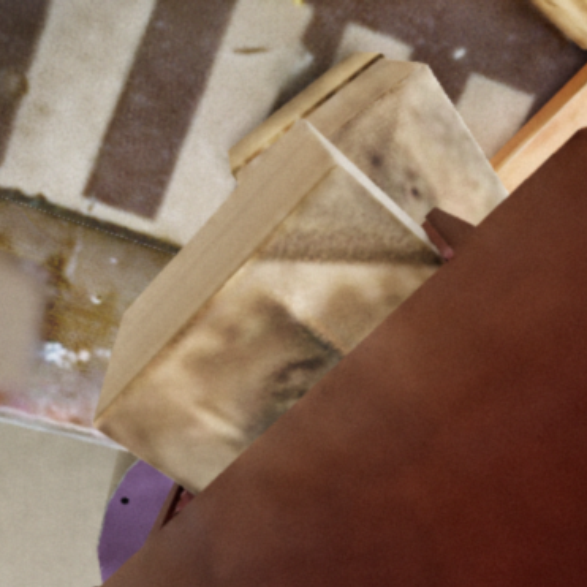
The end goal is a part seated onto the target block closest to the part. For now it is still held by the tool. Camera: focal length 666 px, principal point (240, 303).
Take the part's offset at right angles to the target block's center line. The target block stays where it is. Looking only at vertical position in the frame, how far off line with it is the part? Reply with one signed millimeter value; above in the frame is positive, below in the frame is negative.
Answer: -14.8 mm
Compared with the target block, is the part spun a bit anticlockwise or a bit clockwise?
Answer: anticlockwise
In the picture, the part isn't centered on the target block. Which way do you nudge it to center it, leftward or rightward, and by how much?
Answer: Rightward, 37.6 mm
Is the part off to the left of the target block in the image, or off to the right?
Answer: It's off to the left.
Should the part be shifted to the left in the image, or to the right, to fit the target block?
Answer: It should be shifted to the right.
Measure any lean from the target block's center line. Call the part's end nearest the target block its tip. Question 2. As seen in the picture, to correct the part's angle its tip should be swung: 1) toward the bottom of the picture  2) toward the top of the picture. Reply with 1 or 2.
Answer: 1
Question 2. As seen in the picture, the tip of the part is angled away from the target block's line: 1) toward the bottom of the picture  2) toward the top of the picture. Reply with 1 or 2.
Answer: 2
